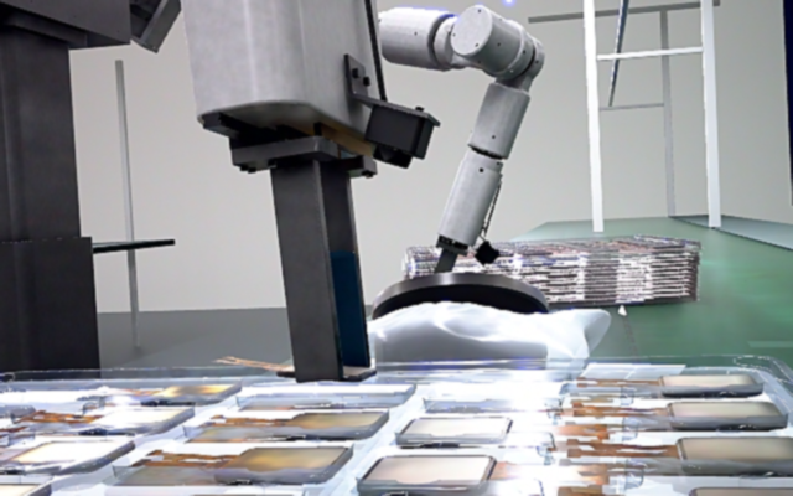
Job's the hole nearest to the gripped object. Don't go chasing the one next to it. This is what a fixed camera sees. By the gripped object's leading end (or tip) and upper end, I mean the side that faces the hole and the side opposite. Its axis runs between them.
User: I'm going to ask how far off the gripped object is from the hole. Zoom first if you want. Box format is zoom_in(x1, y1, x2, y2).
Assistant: zoom_in(130, 176, 450, 496)
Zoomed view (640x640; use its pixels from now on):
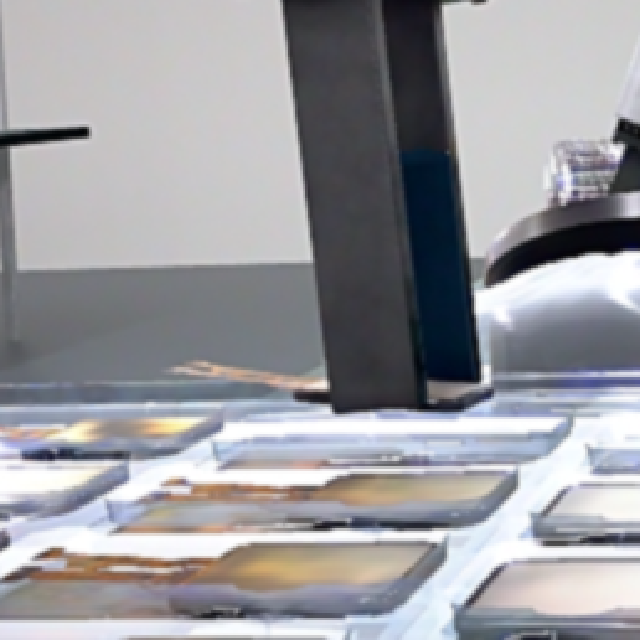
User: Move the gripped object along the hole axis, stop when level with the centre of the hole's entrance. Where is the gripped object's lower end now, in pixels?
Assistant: (396, 421)
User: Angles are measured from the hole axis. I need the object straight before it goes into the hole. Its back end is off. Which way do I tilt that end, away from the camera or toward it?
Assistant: Toward the camera.
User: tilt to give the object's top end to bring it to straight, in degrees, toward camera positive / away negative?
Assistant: +2°
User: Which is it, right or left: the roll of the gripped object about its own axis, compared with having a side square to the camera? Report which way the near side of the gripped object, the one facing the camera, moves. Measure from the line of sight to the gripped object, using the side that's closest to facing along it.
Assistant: Left
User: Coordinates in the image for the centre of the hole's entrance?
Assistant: (393, 424)
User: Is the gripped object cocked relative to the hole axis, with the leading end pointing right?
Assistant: No
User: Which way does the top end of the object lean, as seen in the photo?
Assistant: Right
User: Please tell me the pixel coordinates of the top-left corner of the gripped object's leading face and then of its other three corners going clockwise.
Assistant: (284, 401), (338, 384), (499, 396), (457, 415)
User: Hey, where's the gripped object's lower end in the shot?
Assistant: (395, 398)
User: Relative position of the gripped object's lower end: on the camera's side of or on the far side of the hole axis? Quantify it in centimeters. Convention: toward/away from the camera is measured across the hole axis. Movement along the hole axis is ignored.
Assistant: Unclear from this view: probably between 0.60 cm to the camera's side and 0.70 cm to the far side. A closer look or another angle would help.
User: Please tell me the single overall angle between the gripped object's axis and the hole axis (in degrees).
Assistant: 6 deg
